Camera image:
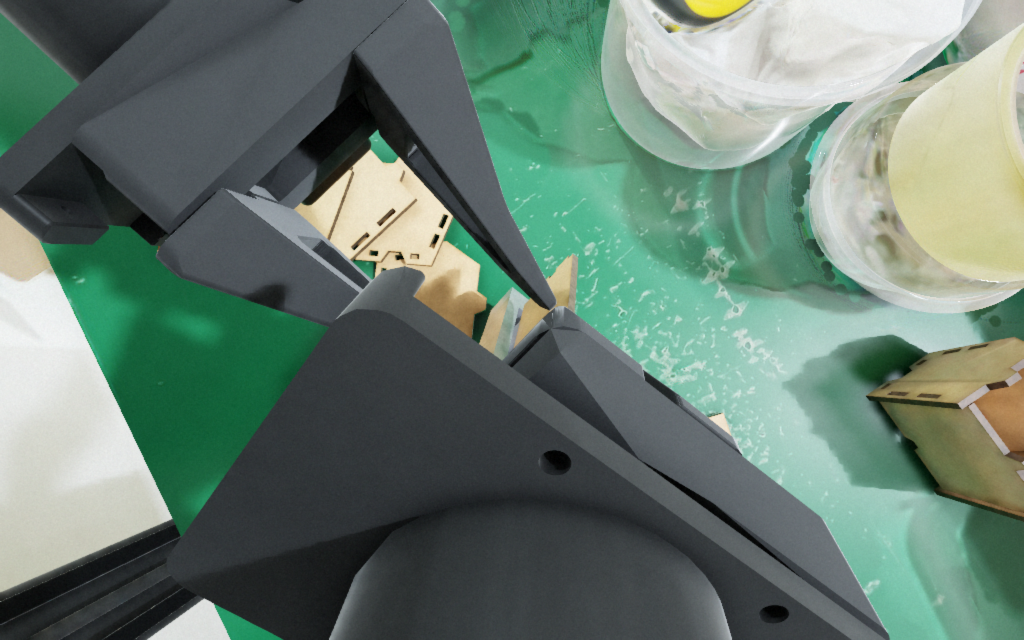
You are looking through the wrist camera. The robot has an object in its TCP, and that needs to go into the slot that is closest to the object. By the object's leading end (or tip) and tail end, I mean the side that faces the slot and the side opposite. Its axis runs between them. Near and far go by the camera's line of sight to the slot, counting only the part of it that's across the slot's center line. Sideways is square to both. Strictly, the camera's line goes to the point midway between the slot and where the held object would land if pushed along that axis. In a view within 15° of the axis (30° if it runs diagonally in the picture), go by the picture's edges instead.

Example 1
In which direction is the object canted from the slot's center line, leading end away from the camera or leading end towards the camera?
Away
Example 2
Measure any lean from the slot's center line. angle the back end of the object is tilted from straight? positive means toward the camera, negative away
+3°
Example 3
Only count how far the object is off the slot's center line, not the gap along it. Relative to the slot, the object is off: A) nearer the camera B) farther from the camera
A
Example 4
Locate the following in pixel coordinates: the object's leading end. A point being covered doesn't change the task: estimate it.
(518, 340)
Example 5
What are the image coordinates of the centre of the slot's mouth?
(515, 344)
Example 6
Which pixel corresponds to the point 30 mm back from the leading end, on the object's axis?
(571, 288)
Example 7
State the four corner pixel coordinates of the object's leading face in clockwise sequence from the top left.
(524, 304), (529, 308), (512, 386), (505, 381)
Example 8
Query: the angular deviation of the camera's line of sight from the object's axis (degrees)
60 degrees
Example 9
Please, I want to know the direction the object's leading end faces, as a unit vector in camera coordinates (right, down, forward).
[-0.61, 0.64, 0.48]
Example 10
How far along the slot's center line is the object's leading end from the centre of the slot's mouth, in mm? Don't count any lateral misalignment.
6 mm
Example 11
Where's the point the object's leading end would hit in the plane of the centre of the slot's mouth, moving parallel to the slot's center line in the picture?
(509, 350)
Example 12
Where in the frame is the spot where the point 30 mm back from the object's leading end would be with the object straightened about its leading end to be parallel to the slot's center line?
(571, 285)
